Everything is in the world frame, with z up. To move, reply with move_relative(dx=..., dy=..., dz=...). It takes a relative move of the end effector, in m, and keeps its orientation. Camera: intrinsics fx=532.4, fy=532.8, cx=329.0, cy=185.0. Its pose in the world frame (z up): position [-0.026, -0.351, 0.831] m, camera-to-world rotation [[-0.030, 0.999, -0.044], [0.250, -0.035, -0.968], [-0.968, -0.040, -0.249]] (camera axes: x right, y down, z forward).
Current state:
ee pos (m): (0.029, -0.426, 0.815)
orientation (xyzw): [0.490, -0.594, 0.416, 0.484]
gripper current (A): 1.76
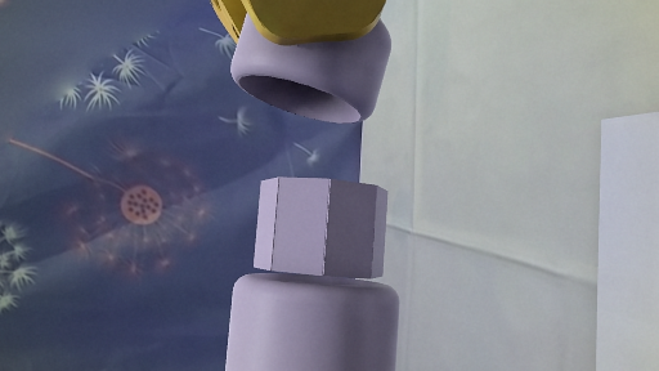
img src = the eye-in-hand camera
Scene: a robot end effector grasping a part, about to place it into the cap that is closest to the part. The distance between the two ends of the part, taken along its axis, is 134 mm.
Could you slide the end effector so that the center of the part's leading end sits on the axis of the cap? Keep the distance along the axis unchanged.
move_relative(dx=-0.001, dy=-0.007, dz=0.005)

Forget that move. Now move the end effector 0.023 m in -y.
move_relative(dx=0.000, dy=-0.023, dz=0.000)
